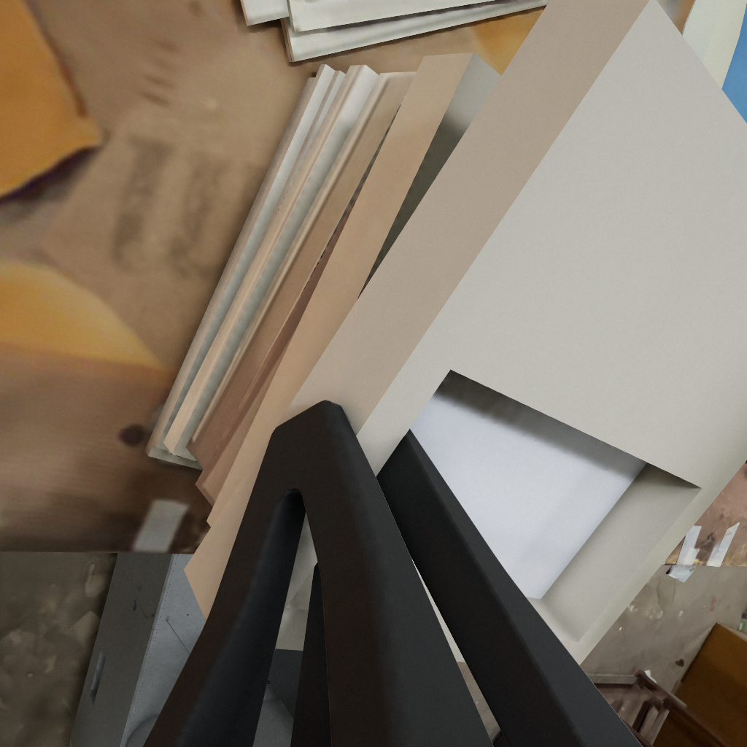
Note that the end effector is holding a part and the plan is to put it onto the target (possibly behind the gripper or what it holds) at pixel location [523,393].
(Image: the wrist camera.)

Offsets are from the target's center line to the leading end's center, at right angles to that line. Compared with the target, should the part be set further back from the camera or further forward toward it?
Further back
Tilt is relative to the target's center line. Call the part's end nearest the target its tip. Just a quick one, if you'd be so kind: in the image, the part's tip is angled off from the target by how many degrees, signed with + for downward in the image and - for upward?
-12°
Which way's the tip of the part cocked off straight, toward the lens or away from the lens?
Toward
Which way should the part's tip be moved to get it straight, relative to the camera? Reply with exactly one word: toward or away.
away
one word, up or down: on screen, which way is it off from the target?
up
